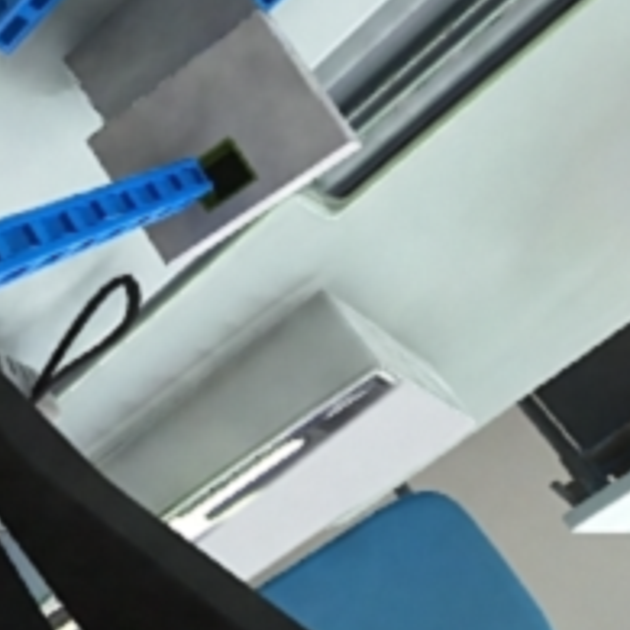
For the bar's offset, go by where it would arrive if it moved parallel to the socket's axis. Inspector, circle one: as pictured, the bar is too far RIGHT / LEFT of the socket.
Left
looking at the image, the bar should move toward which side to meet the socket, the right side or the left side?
the right side
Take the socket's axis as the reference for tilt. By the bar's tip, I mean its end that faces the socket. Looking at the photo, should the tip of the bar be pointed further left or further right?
It should be pointed further left.
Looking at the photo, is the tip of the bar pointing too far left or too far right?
It's pointing too far right.
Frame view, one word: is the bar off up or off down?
down
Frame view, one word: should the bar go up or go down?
up
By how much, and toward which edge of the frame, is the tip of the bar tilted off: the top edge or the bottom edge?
7.3° toward the top edge
